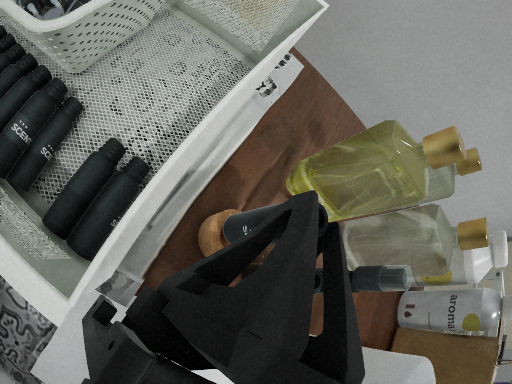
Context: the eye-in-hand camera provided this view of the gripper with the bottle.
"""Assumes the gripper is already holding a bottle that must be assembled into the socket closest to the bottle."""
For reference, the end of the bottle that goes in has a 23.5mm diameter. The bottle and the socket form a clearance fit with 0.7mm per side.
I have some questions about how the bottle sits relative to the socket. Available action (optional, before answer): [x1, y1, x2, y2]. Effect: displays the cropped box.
[190, 180, 290, 280]
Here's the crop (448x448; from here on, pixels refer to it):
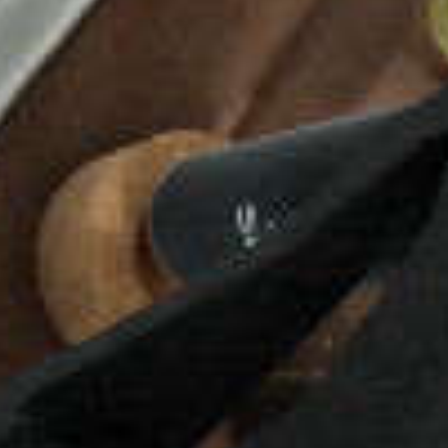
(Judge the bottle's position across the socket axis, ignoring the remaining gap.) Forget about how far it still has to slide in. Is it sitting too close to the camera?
Yes
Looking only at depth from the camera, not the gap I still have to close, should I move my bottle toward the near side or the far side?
Toward the far side.
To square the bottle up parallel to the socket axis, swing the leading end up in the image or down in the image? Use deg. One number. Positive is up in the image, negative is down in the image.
-2
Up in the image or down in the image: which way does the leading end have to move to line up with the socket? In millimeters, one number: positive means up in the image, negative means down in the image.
-4.7
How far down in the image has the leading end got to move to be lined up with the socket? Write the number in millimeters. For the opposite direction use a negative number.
4.7
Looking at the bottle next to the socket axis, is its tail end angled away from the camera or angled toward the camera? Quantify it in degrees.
away, 2°
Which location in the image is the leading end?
[207, 224]
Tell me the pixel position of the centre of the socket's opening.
[200, 253]
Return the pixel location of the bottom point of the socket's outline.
[213, 324]
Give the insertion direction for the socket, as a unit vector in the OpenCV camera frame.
[-0.52, 0.22, 0.83]
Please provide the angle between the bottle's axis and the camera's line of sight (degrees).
29°
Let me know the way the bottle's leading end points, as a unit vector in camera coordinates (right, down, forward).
[-0.55, 0.19, 0.82]
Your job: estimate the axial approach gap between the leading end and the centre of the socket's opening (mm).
10.5 mm
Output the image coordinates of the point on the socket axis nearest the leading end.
[228, 249]
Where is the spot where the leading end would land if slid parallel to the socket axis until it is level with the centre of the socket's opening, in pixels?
[179, 229]
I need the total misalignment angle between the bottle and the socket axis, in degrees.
3°
